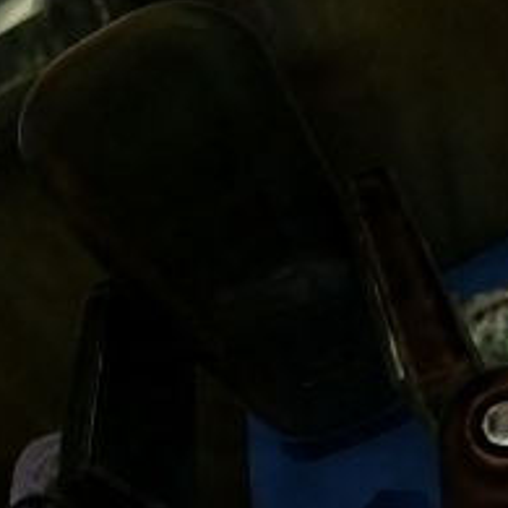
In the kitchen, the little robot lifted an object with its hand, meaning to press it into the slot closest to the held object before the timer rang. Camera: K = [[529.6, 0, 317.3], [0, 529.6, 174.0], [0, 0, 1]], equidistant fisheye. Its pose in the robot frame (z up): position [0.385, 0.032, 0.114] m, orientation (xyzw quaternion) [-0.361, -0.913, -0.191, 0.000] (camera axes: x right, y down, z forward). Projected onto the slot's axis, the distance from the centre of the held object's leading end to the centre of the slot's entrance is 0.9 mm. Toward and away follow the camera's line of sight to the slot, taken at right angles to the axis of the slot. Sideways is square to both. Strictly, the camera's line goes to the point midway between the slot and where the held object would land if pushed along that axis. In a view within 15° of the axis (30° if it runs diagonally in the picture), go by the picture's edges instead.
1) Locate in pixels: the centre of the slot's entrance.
(358, 411)
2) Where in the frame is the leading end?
(356, 409)
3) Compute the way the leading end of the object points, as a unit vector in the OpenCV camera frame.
[0.38, 0.73, 0.56]
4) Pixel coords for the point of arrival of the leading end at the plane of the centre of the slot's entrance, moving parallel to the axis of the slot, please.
(358, 411)
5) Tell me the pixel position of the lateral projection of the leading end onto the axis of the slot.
(356, 409)
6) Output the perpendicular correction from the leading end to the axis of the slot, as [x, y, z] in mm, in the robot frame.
[0.0, 0.0, 0.0]
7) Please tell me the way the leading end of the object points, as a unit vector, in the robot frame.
[0.28, 0.94, -0.21]
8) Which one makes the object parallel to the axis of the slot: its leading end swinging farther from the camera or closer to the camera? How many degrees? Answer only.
12 degrees closer
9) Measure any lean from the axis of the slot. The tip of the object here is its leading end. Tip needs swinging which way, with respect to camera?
Toward the camera.
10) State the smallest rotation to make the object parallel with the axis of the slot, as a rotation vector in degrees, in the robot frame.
[12, -3, 2]
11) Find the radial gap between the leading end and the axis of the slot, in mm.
0.0
